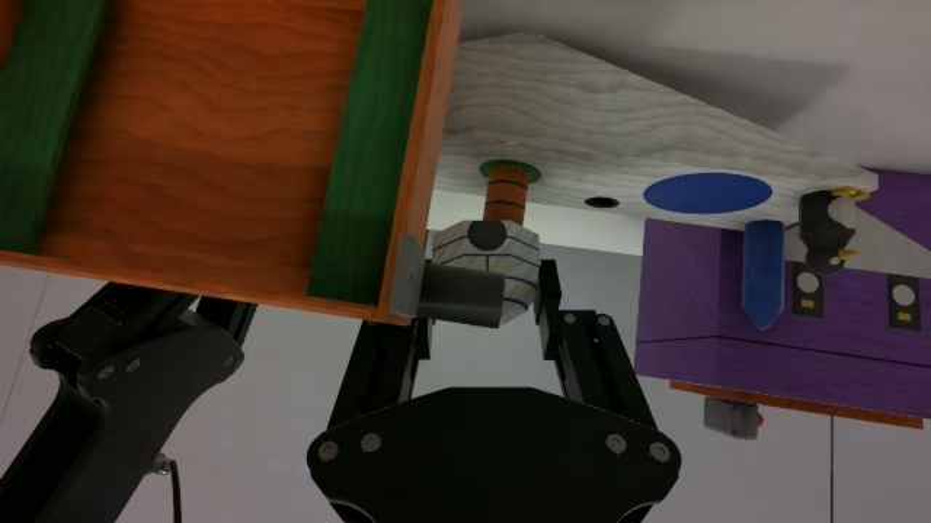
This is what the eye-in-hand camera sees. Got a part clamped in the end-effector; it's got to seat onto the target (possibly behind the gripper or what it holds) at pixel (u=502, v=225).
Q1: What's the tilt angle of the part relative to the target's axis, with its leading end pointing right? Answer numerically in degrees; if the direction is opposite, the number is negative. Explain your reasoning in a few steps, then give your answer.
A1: Leading end at (485, 243)
10 mm back along its center line: (485, 268)
If it were straight, that would be at (481, 269)
The difference has a component of 4.0 px right
At about 2.72 px/mm, that's 4.0 / 2.72 = 1.5 mm
Its rear end leans asin(1.5 / 10) = 9° that way, so its leading end points left
Final answer: -9
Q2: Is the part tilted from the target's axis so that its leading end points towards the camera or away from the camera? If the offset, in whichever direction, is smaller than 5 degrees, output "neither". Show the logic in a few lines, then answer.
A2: If it were straight, the part would be seen about 76° from end-on
It's seen about 65° from end-on
Its rear end leans 76 - 65 = 11° towards the camera, so its leading end points away from the camera
Final answer: away
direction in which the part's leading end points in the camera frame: [0.00, -0.93, 0.38]
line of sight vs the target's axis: 74 degrees
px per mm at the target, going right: 2.7
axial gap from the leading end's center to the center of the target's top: 7.6 mm
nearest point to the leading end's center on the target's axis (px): (499, 244)
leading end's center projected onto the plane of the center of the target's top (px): (487, 223)
